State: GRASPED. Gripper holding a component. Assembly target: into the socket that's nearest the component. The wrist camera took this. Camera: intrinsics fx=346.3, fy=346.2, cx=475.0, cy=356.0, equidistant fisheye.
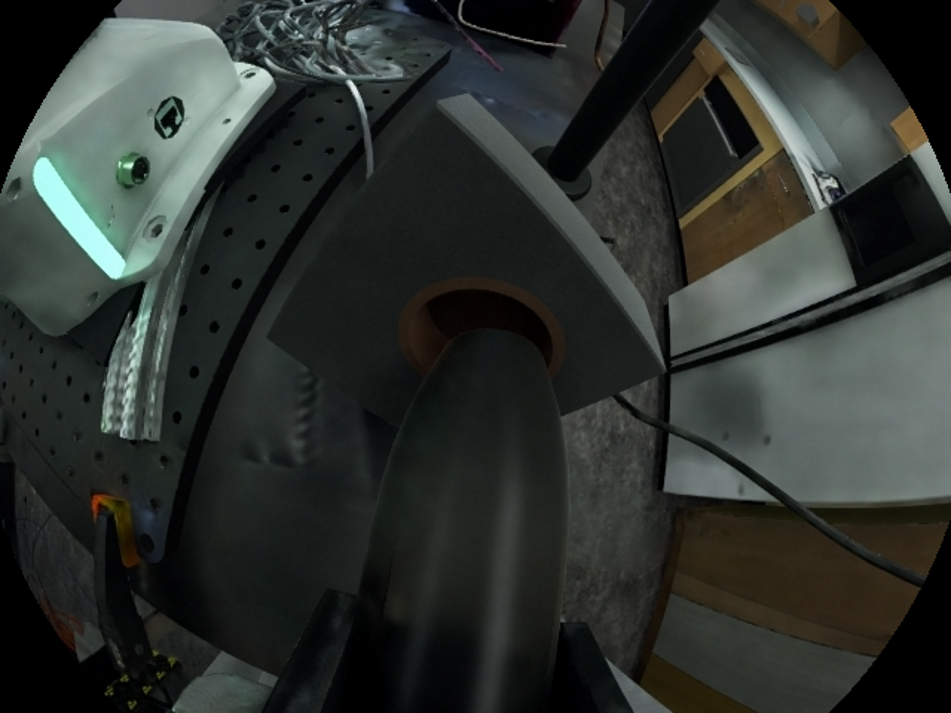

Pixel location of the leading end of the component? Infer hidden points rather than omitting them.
(494, 356)
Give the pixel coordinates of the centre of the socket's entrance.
(479, 349)
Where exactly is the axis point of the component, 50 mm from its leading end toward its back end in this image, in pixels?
(464, 564)
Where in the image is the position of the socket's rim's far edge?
(471, 393)
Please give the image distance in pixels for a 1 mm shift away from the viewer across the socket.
2.7
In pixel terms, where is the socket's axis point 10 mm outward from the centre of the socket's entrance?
(473, 378)
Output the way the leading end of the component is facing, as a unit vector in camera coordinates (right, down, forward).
[0.14, -0.81, 0.56]
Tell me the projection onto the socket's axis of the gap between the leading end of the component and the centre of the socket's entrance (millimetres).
1.7 mm
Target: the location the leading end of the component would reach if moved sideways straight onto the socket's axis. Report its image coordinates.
(478, 354)
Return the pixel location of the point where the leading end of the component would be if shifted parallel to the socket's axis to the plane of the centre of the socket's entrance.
(494, 351)
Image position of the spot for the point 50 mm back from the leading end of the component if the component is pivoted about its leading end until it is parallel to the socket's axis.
(457, 560)
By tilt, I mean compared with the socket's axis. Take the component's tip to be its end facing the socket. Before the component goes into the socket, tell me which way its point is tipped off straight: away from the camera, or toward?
Toward
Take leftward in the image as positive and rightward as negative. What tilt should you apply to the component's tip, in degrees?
-2°
